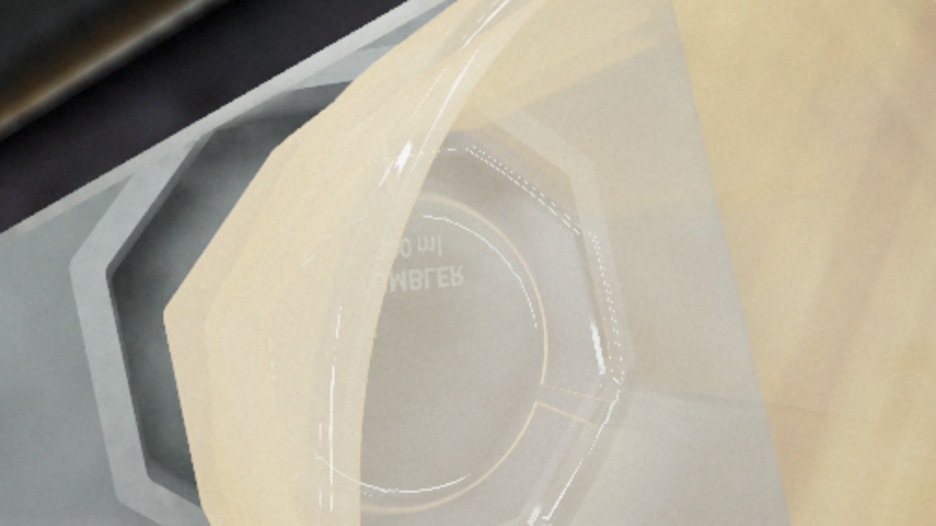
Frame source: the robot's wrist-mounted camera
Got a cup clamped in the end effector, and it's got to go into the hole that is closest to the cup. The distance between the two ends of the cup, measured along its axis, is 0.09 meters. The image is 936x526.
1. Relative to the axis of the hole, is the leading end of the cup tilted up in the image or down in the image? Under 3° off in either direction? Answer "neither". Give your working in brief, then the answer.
Leading end at (405,350)
50 mm back along its center line: (591,380)
If it were straight, that would be at (513,362)
The difference has a component of 19.8 px down in the image
At about 10.02 px/mm, that's 19.8 / 10.02 = 2.0 mm
Its tail end leans asin(2.0 / 50) = 2° that way, so its leading end points up in the image
Final answer: neither
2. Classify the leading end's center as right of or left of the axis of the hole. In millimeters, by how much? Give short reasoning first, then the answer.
Leading end at (405,350), hole at (375,314)
Gap along the axis ≈ 7.4 mm
Pushed straight in, it lands at (394,348)
Its miss has a component of 20.2 px right
Scale that way ≈ 6.74 px/mm
Offset = 20.2 / 6.74 = 3.0 mm
Final answer: 3.0 mm right
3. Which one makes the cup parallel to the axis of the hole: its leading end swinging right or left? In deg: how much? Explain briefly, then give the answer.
Leading end at (405,350)
50 mm back along its center line: (591,380)
If it were straight, that would be at (513,362)
The difference has a component of 79.7 px right
At about 9.31 px/mm, that's 79.7 / 9.31 = 8.6 mm
Its tail end leans asin(8.6 / 50) = 10° that way, so its leading end points left
Final answer: 10° right
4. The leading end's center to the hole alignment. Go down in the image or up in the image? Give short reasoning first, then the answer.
Leading end at (405,350), hole at (375,314)
Gap along the axis ≈ 7.4 mm
Pushed straight in, it lands at (394,348)
Its miss has a component of 34.3 px down in the image
Scale that way ≈ 6.85 px/mm
Offset = 34.3 / 6.85 = 5.0 mm
Final answer: Up
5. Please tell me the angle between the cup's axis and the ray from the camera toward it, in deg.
23
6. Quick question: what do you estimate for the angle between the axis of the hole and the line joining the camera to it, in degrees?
11
